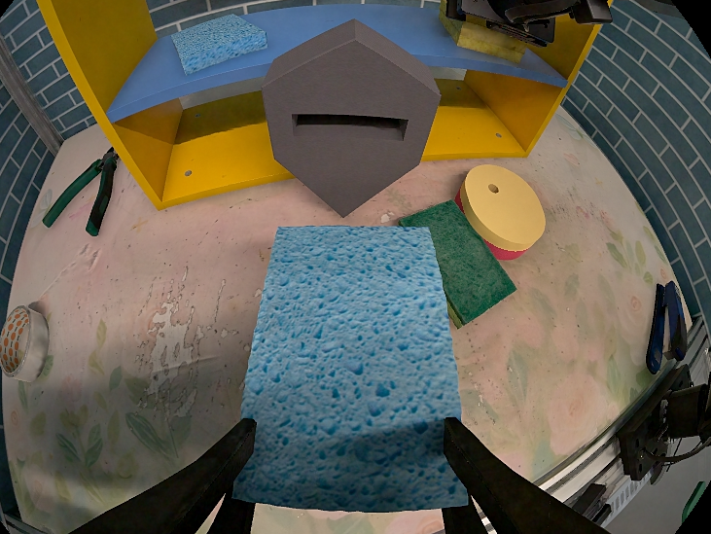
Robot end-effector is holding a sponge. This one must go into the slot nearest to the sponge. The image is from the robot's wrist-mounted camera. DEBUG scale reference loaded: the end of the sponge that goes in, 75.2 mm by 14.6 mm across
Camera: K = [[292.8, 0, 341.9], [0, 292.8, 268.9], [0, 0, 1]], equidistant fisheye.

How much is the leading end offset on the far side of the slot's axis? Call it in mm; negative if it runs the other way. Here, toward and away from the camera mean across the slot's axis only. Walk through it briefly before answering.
Leading end at [353, 234], slot at [349, 126]
Gap along the axis ≈ 94.3 mm
Pushed straight in, it lands at [352, 121]
Its miss has a component of 4.7 px toward the camera
Scale that way ≈ 1.11 px/mm
Offset = 4.7 / 1.11 = 4.2 mm
Answer: -4.2

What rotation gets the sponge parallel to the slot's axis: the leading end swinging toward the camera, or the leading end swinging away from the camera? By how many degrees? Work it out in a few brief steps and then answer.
If it were straight, the sponge would be seen about 58° from end-on
It's seen about 45° from end-on
Its back end leans 58 - 45 = 13° toward the camera, so its leading end points away from the camera
Answer: 13° toward

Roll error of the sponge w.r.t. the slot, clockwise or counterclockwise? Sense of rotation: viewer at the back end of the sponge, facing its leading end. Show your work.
Across its leading end, its midline runs from [279, 235] to [426, 235]
Matched to the slot, that would run from [279, 231] to [425, 239]
So it's rolled about 4° counterclockwise
Answer: Counterclockwise
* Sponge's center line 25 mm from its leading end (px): [352, 274]
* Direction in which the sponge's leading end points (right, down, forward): [0.03, -0.79, 0.62]
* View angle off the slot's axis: 37°
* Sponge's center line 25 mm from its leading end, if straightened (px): [353, 280]
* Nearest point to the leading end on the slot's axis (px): [349, 239]
